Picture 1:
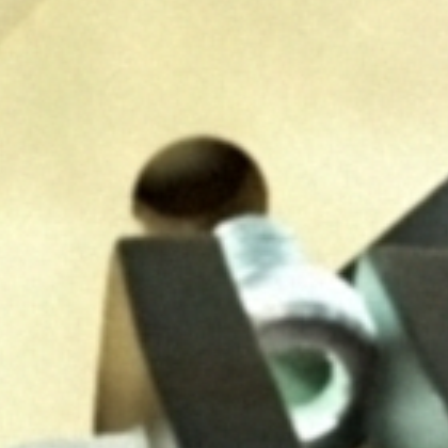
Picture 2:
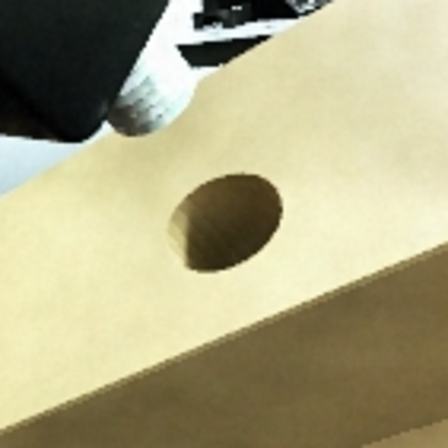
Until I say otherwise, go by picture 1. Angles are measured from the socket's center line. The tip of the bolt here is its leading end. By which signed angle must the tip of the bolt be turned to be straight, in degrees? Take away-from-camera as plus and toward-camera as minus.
+2.2°

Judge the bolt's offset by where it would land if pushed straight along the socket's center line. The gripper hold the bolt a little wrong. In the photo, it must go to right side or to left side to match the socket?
Left side

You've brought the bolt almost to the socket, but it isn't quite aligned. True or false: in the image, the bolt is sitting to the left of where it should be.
False
